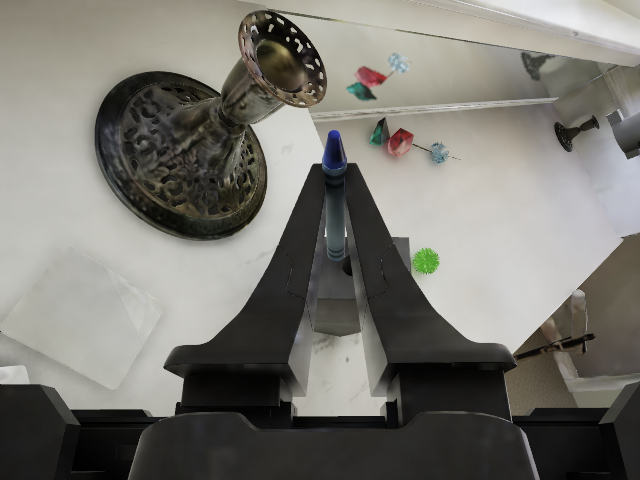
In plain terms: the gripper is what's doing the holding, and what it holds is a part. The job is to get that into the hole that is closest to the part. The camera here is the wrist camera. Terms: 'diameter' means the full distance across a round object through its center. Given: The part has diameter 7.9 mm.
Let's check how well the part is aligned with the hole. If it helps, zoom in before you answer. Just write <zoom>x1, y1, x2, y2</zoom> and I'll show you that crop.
<zoom>280, 200, 380, 300</zoom>
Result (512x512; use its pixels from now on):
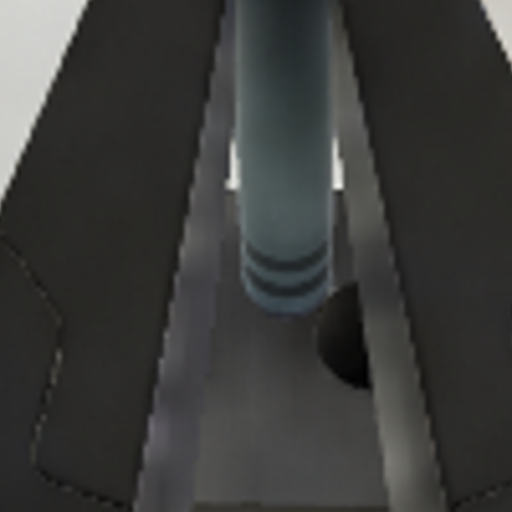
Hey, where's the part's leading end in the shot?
(287, 284)
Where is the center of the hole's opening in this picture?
(375, 333)
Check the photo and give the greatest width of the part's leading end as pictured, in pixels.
83
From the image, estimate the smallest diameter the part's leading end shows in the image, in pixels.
75
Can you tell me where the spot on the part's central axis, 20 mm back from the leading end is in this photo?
(285, 180)
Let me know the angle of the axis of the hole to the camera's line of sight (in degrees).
24
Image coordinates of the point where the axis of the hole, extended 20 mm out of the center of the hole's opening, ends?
(380, 236)
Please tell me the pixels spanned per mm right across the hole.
11.1
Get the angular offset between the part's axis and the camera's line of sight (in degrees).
25
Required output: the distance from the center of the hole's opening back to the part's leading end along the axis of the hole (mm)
5
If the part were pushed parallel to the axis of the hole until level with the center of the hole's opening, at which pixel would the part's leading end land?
(288, 308)
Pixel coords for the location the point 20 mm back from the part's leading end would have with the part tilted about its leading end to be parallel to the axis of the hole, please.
(284, 181)
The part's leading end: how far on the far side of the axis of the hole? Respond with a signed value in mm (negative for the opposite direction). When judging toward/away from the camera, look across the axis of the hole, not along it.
2
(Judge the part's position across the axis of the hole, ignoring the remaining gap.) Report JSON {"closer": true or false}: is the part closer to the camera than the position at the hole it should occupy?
{"closer": false}
